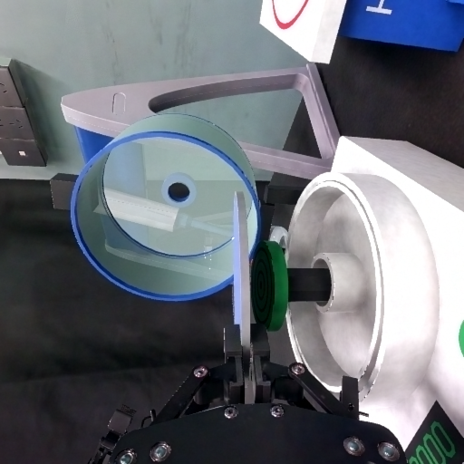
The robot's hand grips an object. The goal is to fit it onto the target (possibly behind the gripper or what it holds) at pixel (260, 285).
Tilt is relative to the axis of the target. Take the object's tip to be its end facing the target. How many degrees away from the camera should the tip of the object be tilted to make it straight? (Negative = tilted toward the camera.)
9°
